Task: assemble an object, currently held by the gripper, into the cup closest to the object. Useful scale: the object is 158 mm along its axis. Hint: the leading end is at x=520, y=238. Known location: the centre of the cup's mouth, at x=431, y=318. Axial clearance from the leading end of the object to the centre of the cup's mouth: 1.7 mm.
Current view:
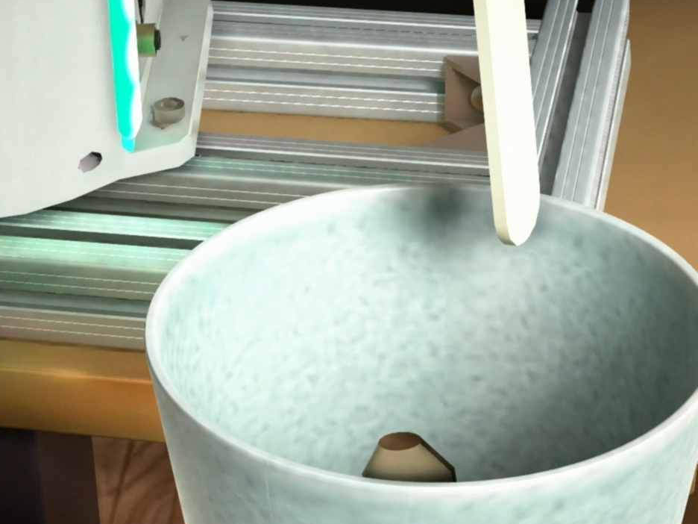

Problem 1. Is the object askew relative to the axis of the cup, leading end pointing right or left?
right
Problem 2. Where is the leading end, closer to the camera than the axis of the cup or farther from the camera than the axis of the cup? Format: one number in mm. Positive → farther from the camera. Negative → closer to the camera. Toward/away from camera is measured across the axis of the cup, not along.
22.3
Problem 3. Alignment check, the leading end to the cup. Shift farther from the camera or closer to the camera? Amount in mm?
22.3 mm closer
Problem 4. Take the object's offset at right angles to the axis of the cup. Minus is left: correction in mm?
-13.8 mm
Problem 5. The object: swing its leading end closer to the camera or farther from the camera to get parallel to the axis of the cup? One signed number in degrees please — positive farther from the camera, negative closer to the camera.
3
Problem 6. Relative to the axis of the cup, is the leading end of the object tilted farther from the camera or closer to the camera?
closer
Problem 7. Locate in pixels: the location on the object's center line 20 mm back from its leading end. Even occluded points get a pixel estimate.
x=510, y=125
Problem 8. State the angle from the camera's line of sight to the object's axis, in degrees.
64
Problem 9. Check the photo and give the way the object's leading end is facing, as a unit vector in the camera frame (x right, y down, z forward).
[0.14, 0.88, 0.46]
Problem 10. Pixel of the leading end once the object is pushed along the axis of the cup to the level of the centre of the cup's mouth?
x=520, y=248
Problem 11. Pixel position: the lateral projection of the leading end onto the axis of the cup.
x=431, y=308
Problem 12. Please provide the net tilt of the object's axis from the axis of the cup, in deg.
7
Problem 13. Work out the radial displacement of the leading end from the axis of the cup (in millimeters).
26.2
